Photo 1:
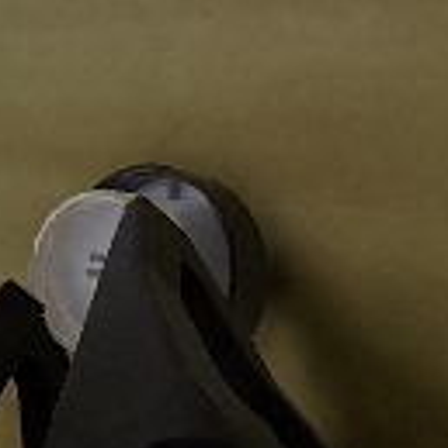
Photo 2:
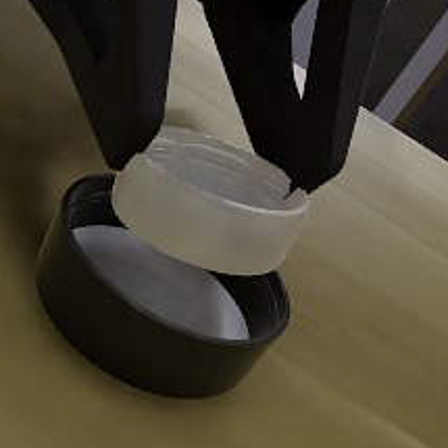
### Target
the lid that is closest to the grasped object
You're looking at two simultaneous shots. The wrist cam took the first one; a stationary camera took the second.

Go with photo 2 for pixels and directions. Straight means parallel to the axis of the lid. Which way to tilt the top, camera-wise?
Toward the camera.
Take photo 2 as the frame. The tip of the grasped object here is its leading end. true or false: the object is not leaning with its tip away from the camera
true
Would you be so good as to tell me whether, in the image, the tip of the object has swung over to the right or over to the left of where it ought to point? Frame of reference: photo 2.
It has swung 9.4° over to the right.
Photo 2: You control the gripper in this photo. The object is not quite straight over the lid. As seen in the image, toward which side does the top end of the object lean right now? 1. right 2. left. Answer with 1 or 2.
2
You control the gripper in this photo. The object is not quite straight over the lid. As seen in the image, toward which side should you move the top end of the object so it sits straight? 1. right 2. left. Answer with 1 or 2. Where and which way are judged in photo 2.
1
